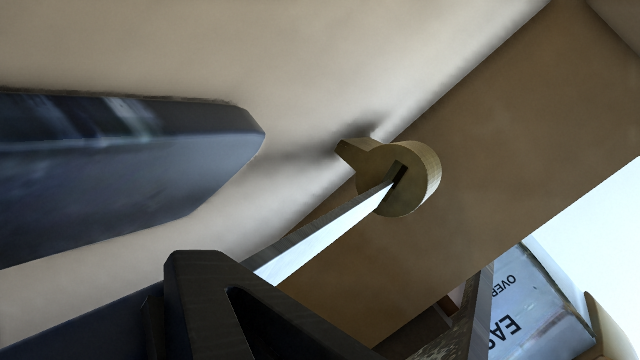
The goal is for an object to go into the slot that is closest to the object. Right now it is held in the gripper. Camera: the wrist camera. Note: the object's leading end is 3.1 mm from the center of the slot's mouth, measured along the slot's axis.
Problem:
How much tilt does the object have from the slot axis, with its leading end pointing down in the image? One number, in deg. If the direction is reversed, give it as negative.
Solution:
-1
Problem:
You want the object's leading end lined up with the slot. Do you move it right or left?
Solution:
right
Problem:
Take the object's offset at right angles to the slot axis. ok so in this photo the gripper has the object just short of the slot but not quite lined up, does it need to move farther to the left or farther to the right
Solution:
farther to the right
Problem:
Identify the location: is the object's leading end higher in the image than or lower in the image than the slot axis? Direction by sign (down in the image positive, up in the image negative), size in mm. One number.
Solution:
5.8
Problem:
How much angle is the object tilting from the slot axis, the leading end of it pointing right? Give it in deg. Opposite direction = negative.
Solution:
0
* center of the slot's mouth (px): (390,181)
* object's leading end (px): (382,193)
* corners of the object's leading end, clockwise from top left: (389,179), (394,182), (376,207), (371,204)
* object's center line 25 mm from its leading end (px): (370,201)
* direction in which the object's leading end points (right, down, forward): [0.33, -0.12, 0.94]
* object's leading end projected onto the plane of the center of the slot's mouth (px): (384,192)
